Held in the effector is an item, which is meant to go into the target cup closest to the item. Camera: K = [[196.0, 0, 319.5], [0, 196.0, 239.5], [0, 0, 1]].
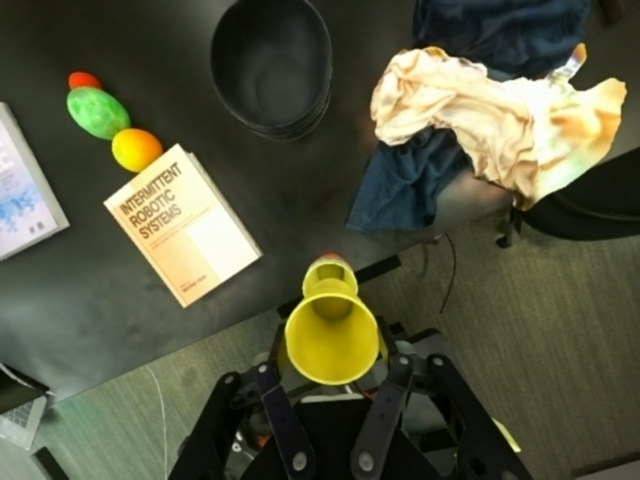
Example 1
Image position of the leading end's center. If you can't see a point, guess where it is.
(331, 299)
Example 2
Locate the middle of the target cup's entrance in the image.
(329, 288)
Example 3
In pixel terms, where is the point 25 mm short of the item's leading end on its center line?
(331, 308)
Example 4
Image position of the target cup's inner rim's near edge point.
(330, 263)
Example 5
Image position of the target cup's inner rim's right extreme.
(356, 289)
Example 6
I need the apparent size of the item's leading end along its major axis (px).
45 px
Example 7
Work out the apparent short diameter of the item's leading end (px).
43 px
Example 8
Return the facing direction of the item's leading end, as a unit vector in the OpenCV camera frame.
[0.06, -0.09, 0.99]
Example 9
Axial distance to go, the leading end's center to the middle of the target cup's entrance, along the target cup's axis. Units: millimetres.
Hard to tell from this far: about 11 to 41 mm. A closer look would settle it.
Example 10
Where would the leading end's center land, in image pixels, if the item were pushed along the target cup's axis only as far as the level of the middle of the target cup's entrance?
(331, 288)
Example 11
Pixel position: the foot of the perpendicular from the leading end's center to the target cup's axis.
(329, 300)
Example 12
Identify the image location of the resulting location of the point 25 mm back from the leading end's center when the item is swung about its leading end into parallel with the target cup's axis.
(331, 309)
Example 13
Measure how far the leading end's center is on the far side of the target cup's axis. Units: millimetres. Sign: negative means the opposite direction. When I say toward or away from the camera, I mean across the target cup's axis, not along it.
-0.4
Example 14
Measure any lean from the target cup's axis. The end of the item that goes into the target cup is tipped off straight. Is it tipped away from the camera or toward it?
away
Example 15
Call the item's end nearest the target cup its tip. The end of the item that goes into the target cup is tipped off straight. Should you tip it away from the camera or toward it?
toward
